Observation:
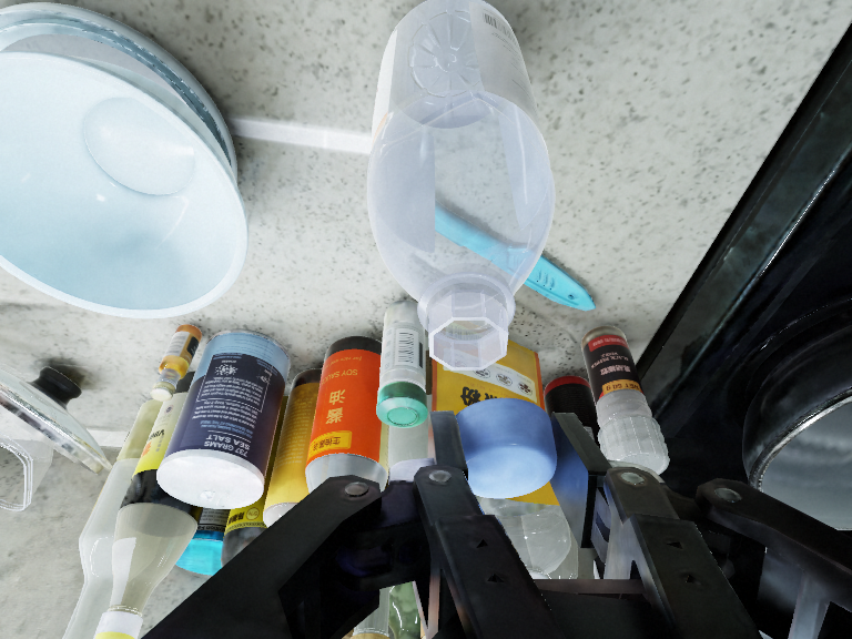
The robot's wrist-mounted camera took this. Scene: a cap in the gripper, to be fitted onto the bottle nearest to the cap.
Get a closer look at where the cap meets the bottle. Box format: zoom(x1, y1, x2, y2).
zoom(330, 220, 620, 510)
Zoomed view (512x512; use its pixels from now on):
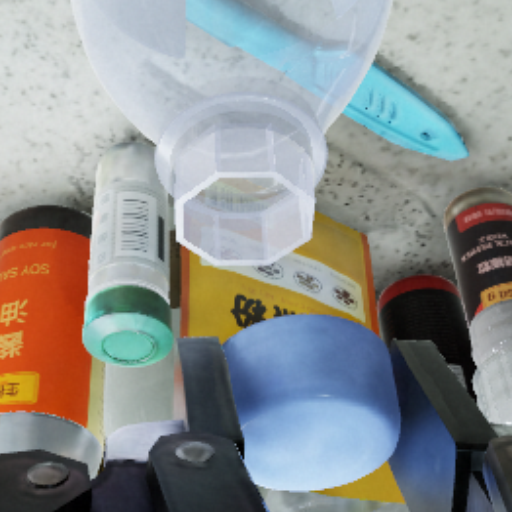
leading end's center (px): (298, 370)
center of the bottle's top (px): (244, 220)
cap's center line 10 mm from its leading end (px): (305, 419)
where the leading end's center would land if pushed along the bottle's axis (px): (288, 273)
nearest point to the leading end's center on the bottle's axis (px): (250, 319)
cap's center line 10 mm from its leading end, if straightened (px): (303, 420)
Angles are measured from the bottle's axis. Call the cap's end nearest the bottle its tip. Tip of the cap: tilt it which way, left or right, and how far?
2° to the right
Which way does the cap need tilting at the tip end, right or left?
Right
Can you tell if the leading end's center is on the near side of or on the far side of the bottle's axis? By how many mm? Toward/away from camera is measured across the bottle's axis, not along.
16 mm to the far side
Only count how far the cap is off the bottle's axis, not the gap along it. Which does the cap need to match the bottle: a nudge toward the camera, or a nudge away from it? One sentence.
It needs a nudge toward the camera.
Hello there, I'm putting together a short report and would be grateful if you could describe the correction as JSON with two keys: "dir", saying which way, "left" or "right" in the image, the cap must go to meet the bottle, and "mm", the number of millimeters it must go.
{"dir": "left", "mm": 7}
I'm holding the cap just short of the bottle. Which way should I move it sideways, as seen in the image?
Left.
